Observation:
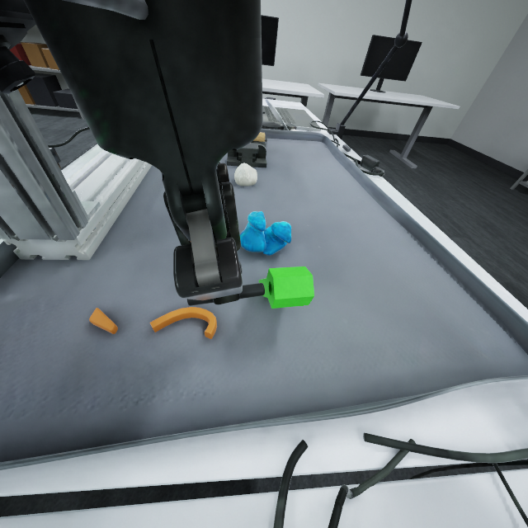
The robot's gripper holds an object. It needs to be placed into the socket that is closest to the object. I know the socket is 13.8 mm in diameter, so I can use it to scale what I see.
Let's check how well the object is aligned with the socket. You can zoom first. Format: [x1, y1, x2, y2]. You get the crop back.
[200, 260, 300, 360]
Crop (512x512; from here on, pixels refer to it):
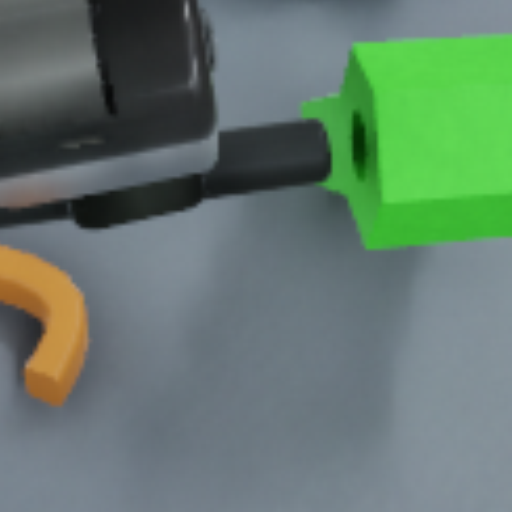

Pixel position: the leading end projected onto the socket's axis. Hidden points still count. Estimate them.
(322, 148)

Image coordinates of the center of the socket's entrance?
(358, 145)

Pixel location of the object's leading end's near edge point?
(332, 148)

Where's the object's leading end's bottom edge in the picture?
(330, 181)

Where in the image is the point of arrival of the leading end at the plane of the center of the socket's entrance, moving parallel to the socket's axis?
(363, 146)

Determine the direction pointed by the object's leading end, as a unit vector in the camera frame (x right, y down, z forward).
[0.97, -0.11, 0.20]

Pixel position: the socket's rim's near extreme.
(366, 145)

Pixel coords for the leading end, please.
(326, 148)

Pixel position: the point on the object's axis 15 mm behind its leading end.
(245, 160)

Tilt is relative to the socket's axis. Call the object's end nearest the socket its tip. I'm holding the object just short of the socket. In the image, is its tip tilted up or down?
Up

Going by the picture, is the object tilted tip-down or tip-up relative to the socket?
tip-up

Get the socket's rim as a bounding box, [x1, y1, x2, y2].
[350, 108, 367, 183]

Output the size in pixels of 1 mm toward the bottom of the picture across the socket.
5.4

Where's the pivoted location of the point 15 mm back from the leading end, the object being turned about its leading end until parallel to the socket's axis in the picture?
(244, 154)

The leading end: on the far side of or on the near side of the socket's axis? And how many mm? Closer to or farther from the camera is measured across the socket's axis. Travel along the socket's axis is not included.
Can't tell exactly from this view: somewhere between 9.0 mm to the near side and 7.0 mm to the far side. A closer look or another angle would help.
